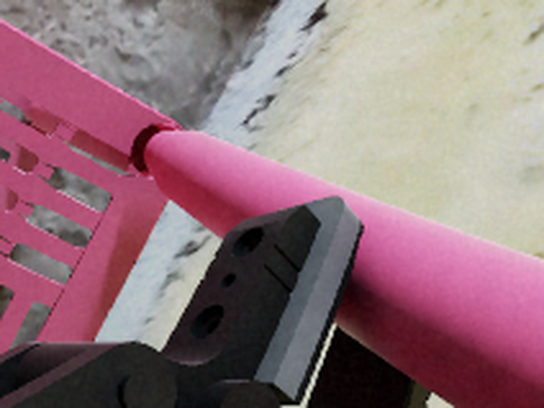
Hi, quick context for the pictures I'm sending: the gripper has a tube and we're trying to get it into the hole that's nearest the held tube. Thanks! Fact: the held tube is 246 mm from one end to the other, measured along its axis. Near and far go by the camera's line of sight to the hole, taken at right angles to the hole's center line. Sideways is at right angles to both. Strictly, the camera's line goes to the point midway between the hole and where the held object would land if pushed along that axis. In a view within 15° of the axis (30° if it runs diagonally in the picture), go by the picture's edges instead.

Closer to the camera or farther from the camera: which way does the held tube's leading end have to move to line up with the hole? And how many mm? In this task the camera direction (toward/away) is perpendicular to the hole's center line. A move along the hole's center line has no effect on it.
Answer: 0.6 mm closer
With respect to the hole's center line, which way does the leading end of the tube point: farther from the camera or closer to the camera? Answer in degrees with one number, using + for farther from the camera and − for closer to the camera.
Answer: 2
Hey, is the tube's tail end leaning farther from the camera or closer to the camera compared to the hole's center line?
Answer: Closer
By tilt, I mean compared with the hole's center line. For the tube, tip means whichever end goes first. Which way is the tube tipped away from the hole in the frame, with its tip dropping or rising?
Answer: rising
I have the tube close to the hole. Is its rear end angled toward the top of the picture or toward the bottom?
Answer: Bottom
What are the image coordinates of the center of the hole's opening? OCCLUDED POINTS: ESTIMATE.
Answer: [158, 151]
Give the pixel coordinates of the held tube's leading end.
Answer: [168, 154]
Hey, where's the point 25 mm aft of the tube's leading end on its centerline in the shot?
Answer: [189, 167]
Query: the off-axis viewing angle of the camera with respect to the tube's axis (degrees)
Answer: 19
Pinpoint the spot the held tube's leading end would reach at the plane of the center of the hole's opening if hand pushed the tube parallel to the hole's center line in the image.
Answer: [159, 152]
